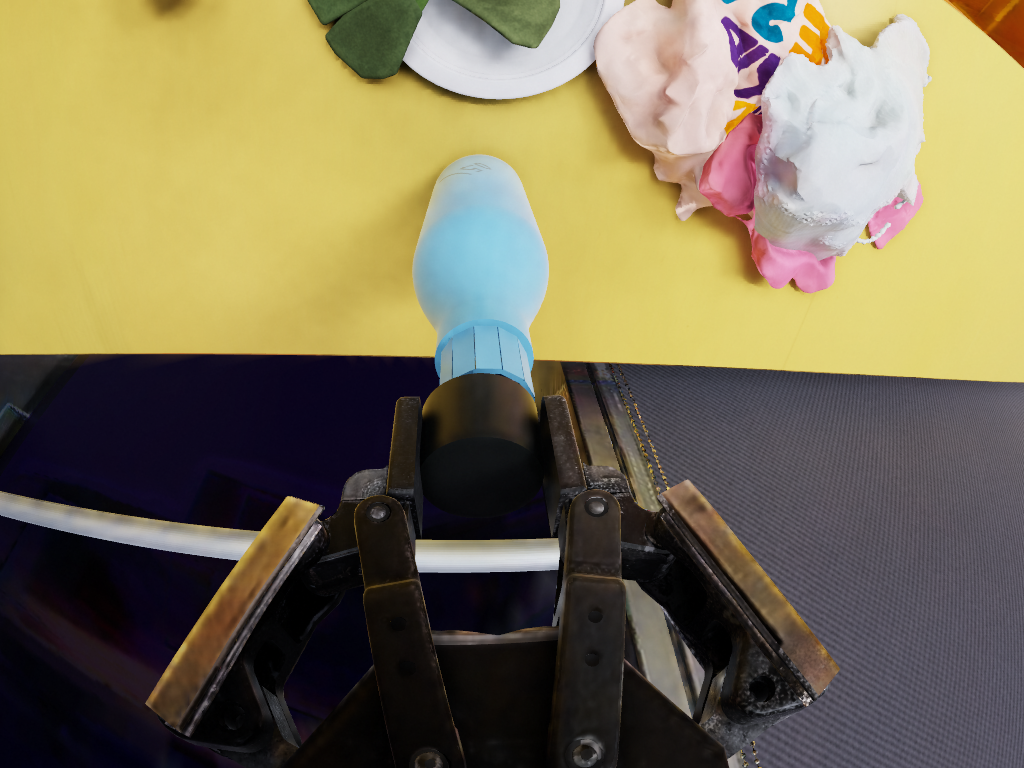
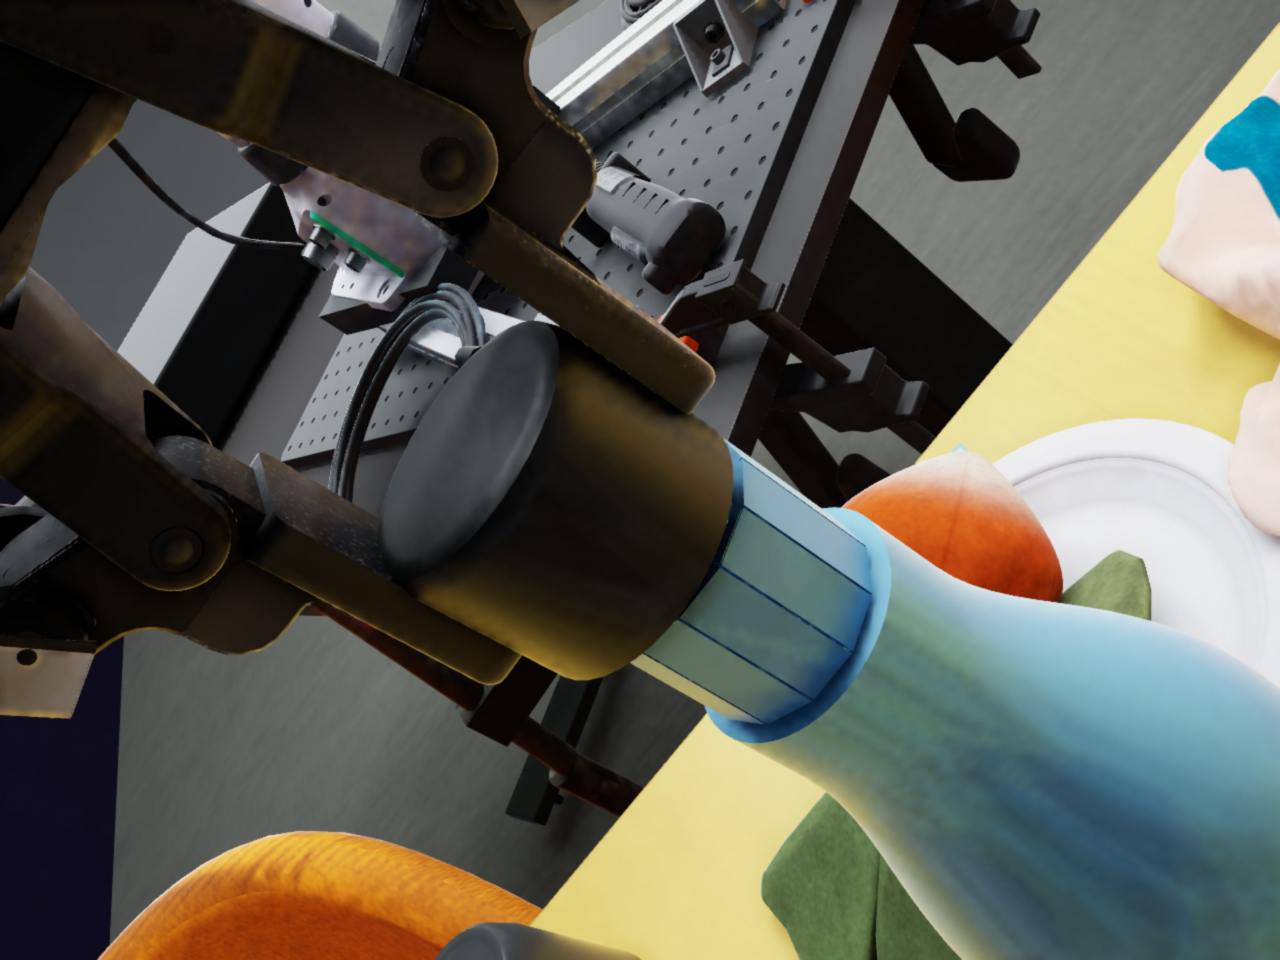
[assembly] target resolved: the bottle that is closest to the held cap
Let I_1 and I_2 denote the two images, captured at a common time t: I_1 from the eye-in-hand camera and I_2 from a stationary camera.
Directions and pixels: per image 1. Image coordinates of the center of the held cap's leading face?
(479, 418)
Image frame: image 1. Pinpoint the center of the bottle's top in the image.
(486, 407)
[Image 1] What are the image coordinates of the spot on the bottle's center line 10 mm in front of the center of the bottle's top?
(488, 428)
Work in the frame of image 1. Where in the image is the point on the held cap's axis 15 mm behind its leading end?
(480, 452)
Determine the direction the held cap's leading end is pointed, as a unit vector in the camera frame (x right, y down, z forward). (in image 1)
[-0.08, -0.62, 0.78]
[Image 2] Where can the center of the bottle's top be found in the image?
(656, 537)
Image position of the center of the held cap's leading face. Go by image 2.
(631, 546)
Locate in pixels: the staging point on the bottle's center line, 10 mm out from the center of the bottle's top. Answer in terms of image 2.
(600, 501)
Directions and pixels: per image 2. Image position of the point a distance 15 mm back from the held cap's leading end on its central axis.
(543, 492)
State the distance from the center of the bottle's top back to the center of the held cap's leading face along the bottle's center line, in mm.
3.4
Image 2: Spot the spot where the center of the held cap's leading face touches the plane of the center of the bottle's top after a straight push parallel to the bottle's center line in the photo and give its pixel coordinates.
(650, 558)
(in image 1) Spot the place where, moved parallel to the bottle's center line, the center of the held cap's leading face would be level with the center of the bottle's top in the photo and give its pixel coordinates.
(479, 411)
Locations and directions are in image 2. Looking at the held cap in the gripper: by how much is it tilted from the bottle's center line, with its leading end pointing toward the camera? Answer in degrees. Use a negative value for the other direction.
0
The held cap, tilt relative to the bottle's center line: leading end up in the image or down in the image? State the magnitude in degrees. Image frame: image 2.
0°
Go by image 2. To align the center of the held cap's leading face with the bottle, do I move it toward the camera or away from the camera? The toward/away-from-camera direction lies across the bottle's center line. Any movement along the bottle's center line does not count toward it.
Away
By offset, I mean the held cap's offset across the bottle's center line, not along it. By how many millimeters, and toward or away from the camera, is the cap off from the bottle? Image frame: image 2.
1.5 mm toward the camera.
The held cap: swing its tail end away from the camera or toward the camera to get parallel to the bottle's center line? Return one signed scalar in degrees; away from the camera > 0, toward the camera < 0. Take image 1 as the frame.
0
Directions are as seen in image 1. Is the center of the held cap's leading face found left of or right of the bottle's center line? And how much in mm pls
2.6 mm left
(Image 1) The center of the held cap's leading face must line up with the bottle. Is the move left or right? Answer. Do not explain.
Right
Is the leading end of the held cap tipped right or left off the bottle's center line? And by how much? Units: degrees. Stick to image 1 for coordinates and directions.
0°
